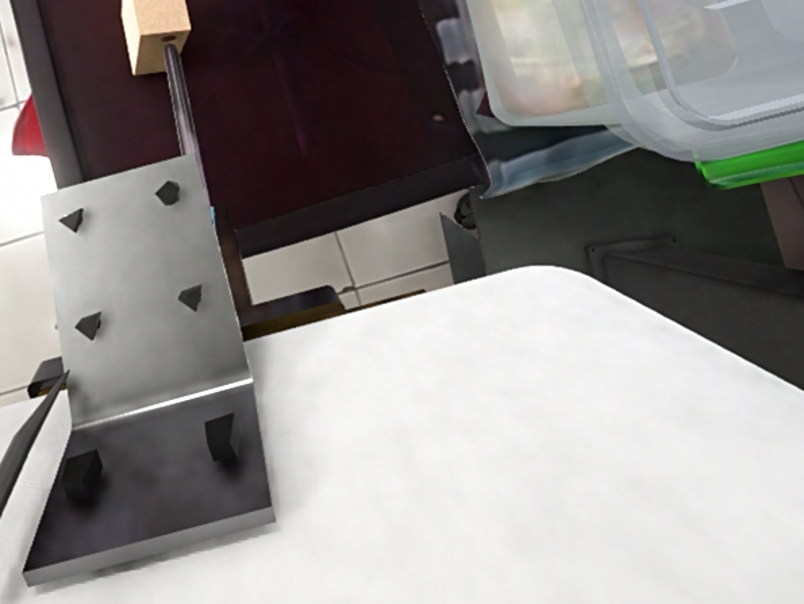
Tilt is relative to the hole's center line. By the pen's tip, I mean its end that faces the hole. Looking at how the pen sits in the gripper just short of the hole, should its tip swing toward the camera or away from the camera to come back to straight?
Its tip should swing 25° toward the camera.
